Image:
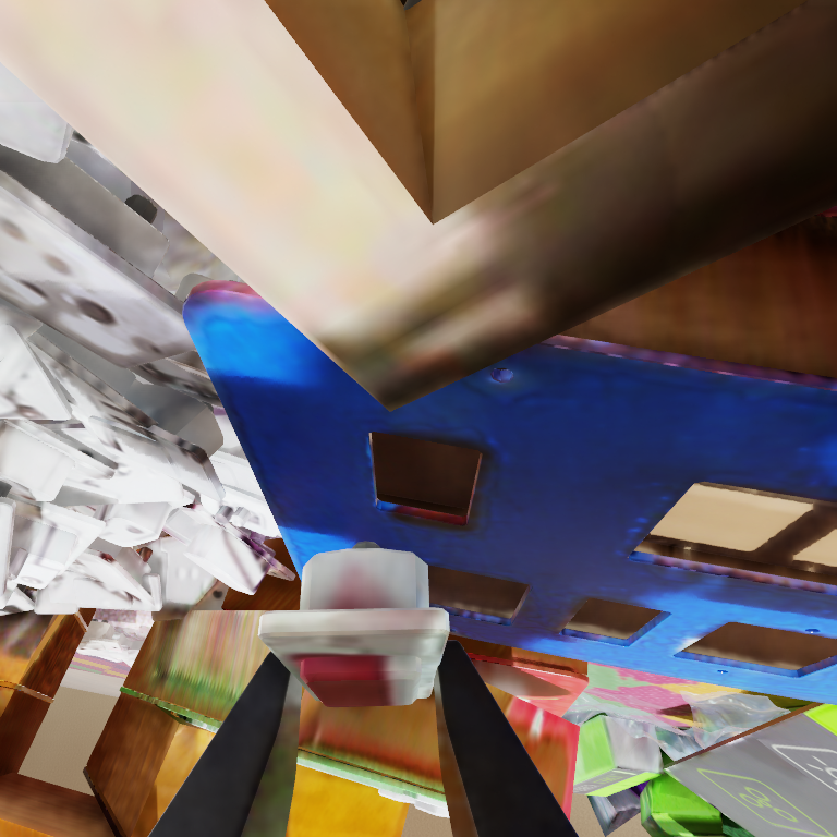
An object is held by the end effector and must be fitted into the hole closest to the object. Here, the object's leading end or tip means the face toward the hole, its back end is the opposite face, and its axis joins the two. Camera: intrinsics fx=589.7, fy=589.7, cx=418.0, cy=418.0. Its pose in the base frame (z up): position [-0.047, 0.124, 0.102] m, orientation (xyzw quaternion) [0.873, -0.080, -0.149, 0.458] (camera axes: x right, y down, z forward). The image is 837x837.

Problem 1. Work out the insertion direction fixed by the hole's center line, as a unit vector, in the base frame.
[0.00, 0.00, -1.00]

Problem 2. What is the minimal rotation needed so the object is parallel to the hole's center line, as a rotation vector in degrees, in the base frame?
[-4, -12, 0]

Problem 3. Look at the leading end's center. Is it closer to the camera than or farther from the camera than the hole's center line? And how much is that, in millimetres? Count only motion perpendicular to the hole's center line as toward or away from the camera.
1.7 mm closer

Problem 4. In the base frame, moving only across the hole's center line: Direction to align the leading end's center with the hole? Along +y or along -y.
-y

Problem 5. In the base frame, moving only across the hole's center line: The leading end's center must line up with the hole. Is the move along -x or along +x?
+x
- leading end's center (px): (368, 559)
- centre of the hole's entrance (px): (422, 483)
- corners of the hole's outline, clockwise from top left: (367, 430), (483, 450), (466, 525), (375, 508)
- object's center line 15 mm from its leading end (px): (367, 648)
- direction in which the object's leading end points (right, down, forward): [-0.03, -0.84, 0.54]
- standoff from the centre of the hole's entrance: 17.6 mm
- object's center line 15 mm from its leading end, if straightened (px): (346, 647)
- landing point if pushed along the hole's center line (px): (389, 471)
